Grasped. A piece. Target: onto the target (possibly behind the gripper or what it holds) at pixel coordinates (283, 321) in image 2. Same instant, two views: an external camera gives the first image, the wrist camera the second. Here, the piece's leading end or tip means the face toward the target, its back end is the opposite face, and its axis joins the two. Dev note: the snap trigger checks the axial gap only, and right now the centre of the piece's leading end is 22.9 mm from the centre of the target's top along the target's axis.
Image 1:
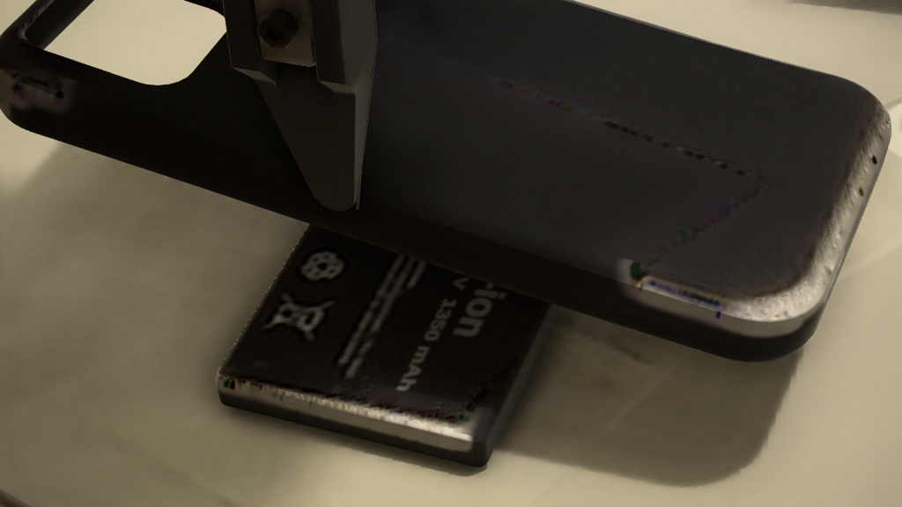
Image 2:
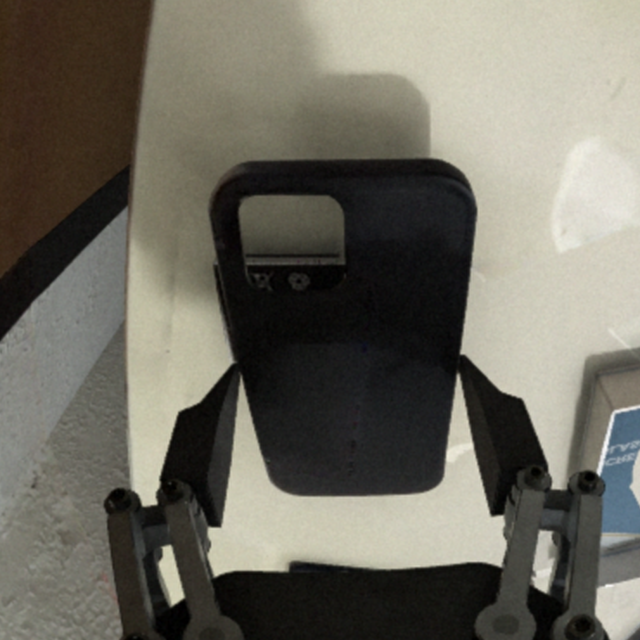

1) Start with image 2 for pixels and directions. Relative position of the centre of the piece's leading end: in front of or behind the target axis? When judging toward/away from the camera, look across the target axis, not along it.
in front
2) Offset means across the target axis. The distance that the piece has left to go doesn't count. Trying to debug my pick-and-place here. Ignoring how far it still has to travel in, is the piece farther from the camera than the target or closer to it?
Closer
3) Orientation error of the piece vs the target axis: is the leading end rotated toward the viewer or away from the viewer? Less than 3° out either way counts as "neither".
toward
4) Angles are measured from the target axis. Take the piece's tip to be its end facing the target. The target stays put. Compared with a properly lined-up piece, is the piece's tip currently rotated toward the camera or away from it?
The tip is rotated 7° toward the camera.
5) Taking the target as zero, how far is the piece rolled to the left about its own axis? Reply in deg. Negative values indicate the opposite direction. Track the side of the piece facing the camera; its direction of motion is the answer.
0
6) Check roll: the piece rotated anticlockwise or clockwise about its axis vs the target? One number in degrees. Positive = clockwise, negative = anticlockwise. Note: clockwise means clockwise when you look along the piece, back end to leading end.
0
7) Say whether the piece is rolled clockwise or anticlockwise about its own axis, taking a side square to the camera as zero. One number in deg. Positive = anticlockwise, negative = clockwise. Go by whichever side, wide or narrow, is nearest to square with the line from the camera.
+2
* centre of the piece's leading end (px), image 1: (439, 129)
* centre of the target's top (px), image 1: (396, 311)
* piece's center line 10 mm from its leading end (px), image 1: (444, 87)
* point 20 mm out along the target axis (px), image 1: (387, 232)
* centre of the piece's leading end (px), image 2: (349, 359)
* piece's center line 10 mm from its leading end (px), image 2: (350, 380)
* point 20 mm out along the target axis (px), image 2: (275, 353)
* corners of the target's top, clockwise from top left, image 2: (209, 261), (347, 261), (353, 374), (229, 371)
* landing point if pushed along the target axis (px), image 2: (352, 322)
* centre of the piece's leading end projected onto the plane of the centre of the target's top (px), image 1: (447, 220)
